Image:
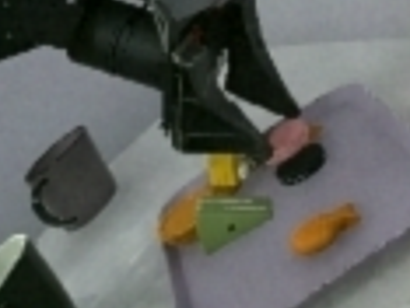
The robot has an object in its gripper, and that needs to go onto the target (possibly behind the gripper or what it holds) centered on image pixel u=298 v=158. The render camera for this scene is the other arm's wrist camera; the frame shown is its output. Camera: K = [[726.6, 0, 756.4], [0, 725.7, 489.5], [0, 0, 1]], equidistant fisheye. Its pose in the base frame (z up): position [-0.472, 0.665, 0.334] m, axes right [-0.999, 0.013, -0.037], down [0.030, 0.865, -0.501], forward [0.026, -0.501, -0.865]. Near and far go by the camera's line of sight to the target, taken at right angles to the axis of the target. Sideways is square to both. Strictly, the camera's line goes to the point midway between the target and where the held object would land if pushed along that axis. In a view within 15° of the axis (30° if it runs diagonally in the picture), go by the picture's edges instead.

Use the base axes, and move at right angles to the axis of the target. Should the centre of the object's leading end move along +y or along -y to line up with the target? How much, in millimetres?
Hard to tell from this view: probably between 4.0 mm -y and 13.0 mm +y. I'd look again from closer, or from another side.
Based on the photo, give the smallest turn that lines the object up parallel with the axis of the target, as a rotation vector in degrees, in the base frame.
[7, -1, 0]
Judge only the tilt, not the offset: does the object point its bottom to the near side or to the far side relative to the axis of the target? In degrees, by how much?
far side, 5 deg
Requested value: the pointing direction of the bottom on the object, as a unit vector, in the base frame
[-0.01, -0.13, -0.99]
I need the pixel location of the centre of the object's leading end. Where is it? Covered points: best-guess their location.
(287, 145)
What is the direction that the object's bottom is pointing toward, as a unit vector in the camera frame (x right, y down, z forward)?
[0.05, 0.39, 0.92]
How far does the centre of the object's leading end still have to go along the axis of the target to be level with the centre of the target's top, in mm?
Unclear from this far: probably 0 to 41 mm. A closer look would settle it.
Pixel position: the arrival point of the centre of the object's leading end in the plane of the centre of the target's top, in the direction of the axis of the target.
(294, 159)
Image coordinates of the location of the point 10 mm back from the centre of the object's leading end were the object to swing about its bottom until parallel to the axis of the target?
(282, 136)
